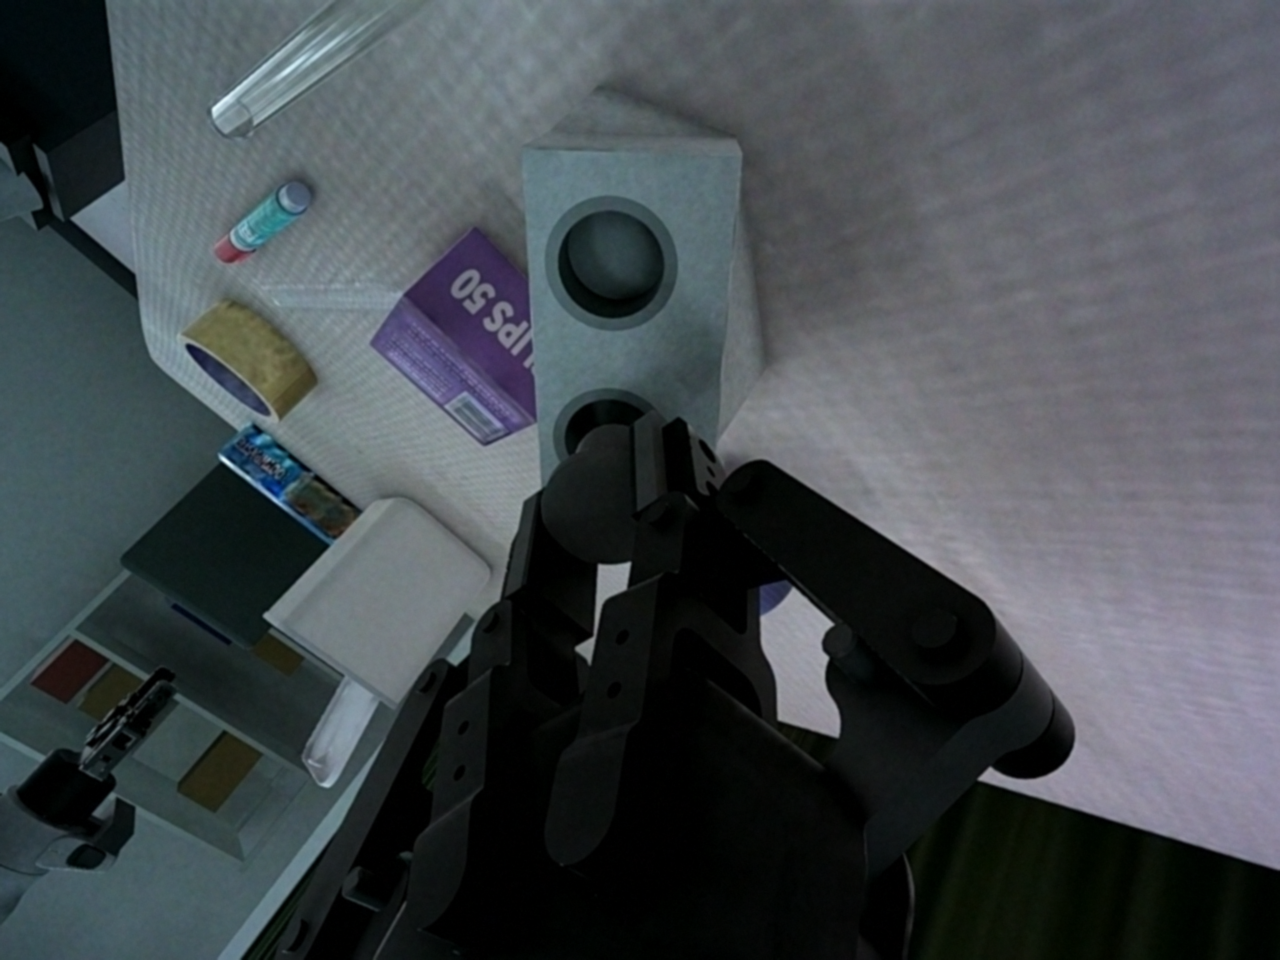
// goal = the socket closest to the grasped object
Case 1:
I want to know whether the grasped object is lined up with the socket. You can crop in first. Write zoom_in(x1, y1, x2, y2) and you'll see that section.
zoom_in(560, 360, 740, 540)
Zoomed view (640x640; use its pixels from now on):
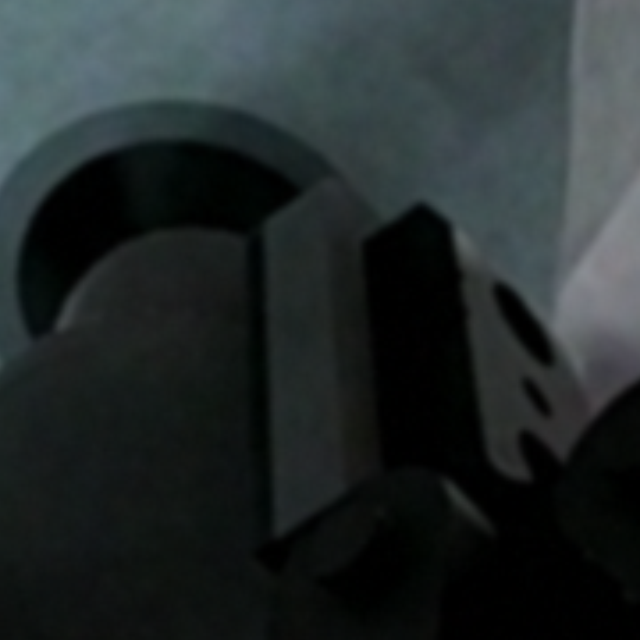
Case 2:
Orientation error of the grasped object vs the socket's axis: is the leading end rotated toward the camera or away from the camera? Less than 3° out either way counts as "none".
none
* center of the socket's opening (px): (180, 291)
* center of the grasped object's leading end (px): (200, 349)
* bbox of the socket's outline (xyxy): [15, 140, 346, 432]
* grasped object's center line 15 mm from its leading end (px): (179, 452)
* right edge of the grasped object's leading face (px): (338, 378)
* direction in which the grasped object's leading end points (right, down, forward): [0.07, -0.51, 0.86]
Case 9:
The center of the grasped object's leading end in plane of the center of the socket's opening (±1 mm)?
no
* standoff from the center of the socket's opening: 8 mm
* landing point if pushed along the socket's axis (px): (210, 298)
